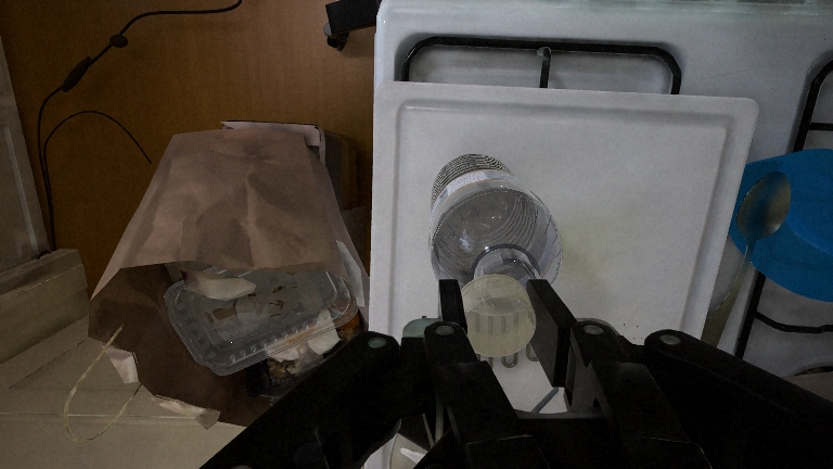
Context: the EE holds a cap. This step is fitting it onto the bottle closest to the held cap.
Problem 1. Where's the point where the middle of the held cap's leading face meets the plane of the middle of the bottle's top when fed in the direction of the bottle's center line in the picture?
(489, 298)

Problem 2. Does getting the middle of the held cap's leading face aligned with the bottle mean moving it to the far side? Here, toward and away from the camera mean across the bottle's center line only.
No

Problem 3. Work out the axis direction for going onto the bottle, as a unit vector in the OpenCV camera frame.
[0.05, -0.28, 0.96]

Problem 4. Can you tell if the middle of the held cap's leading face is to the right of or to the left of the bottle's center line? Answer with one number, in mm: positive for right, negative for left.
-8

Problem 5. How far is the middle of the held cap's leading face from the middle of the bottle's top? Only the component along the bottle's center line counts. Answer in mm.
7 mm

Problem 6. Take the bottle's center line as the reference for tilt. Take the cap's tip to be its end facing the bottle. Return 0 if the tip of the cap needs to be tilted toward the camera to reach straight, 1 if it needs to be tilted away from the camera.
1

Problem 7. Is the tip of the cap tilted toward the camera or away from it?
toward

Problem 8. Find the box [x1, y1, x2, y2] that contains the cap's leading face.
[454, 274, 529, 336]

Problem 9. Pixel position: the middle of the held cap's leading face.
(492, 306)

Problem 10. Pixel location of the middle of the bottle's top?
(508, 287)

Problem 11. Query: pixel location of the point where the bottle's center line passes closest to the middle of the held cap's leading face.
(511, 295)

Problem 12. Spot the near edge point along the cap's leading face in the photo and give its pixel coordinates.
(481, 275)

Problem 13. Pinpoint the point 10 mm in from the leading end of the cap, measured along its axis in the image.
(496, 322)
